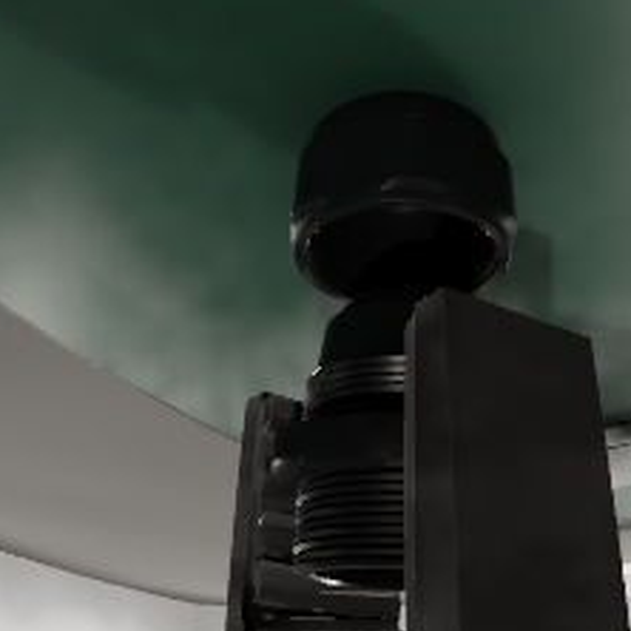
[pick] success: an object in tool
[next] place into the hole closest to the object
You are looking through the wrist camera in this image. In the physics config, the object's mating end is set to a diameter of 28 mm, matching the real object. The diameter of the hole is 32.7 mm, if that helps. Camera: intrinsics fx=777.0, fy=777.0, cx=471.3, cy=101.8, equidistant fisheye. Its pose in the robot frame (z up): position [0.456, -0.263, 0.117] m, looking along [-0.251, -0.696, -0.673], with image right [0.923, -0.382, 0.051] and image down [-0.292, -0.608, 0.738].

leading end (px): (406, 313)
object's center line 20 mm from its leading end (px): (404, 423)
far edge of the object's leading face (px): (406, 340)
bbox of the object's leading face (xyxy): [340, 281, 472, 340]
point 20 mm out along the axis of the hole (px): (402, 368)
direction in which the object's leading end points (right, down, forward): [-0.03, -0.74, 0.67]
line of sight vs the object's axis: 63.2 degrees
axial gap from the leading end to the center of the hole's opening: 8 mm
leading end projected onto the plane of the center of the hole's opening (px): (406, 271)
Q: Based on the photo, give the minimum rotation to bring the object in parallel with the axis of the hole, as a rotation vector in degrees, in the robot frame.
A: [1, 1, 0]
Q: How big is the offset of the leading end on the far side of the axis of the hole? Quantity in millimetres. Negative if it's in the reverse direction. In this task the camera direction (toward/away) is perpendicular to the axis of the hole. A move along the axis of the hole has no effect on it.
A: +3
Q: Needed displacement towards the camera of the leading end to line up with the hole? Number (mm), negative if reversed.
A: +3
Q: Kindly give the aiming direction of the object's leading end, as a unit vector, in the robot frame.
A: [0.02, -0.01, -1.00]
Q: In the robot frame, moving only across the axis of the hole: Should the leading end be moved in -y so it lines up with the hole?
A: no
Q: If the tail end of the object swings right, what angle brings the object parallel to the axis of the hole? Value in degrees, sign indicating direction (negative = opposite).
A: +1.4
